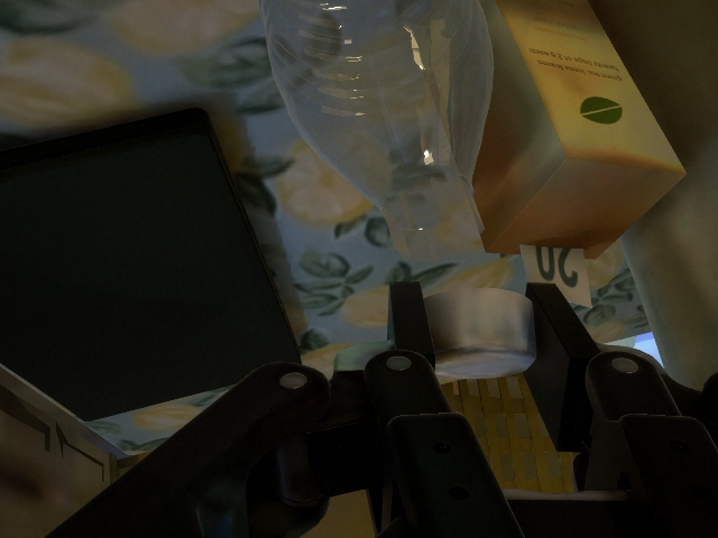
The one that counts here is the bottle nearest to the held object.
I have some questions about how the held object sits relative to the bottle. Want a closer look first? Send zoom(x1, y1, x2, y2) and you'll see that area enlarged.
zoom(330, 180, 570, 420)
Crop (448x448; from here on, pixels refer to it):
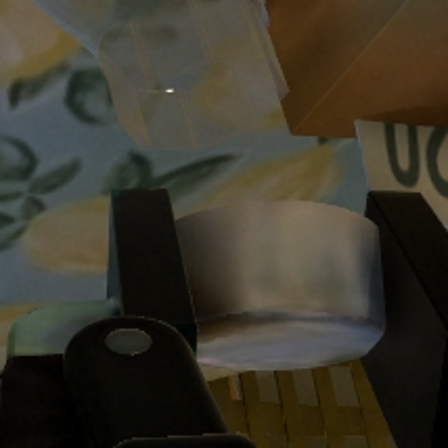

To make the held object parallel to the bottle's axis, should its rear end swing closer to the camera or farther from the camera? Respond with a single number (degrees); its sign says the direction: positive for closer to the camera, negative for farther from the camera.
5

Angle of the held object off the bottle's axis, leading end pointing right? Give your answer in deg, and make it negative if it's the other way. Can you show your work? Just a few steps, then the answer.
Leading end at [266, 236]
10 mm back along its center line: [270, 313]
If it were straight, that would be at [289, 307]
The difference has a component of 20.1 px left
At about 8.28 px/mm, that's 20.1 / 8.28 = 2.4 mm
Its rear end leans asin(2.4 / 10) = 14° that way, so its leading end points right
So: 14
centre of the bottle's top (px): [204, 106]
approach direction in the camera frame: [-0.20, -0.84, 0.50]
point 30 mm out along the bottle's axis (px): [268, 309]
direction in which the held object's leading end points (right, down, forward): [0.01, -0.93, 0.38]
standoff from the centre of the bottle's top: 20.4 mm
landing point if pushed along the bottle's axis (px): [222, 102]
